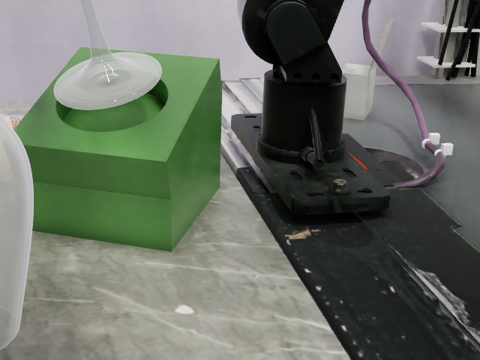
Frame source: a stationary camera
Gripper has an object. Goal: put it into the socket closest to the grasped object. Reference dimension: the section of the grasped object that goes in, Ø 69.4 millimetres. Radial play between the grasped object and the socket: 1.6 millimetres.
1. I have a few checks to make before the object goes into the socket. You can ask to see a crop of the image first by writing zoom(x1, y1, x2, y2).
zoom(30, 0, 230, 200)
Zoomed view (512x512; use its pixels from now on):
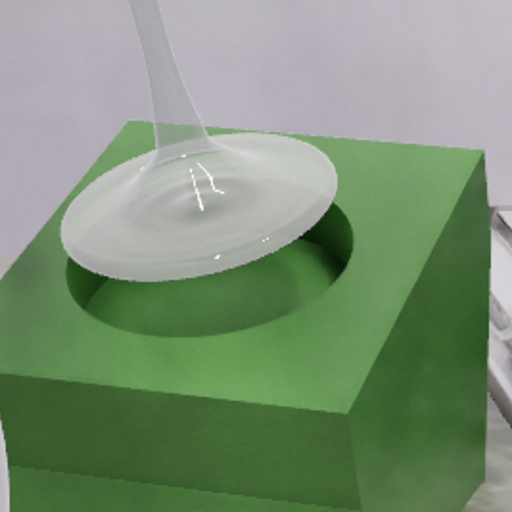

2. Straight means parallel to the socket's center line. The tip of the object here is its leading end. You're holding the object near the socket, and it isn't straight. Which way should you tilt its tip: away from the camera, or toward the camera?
away

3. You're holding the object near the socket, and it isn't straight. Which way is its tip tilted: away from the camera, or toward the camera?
toward
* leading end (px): (202, 212)
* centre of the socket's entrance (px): (210, 252)
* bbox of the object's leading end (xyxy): [65, 147, 338, 284]
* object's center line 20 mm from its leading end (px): (181, 140)
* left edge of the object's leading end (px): (65, 244)
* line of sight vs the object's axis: 64 degrees
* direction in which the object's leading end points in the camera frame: [0.14, 0.80, 0.58]
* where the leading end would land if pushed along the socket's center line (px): (209, 251)
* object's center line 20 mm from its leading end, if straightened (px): (188, 142)
